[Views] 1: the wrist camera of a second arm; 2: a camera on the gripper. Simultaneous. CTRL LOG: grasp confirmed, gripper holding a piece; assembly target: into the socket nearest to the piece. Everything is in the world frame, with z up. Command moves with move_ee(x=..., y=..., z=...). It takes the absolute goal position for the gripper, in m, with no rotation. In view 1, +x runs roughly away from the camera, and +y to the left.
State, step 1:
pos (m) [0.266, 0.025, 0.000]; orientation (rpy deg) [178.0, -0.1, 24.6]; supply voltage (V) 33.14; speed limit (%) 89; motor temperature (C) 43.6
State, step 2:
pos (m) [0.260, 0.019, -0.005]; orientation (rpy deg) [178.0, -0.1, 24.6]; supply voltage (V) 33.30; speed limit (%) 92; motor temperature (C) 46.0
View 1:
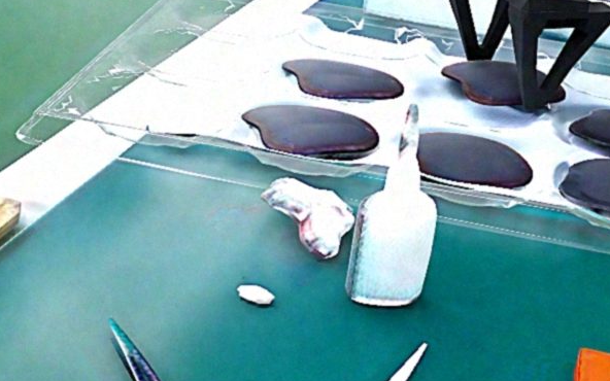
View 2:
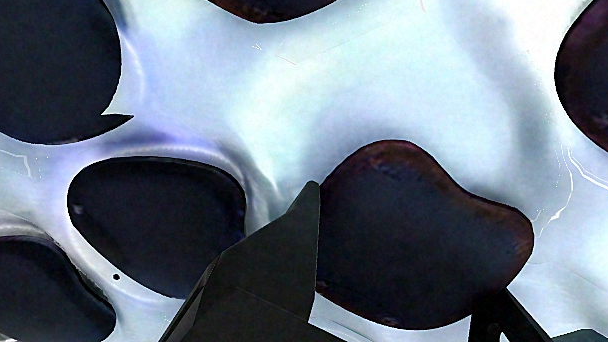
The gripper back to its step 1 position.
move_ee(x=0.266, y=0.025, z=0.000)
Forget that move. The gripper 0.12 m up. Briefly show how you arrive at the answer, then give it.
Now at [0.260, 0.019, -0.005]
Move by [0.000, 0.000, 0.120]
x: 0.260 + 0.000 = 0.260
y: 0.019 + 0.000 = 0.019
z: -0.005 + 0.120 = 0.115
=> move_ee(x=0.260, y=0.019, z=0.115)
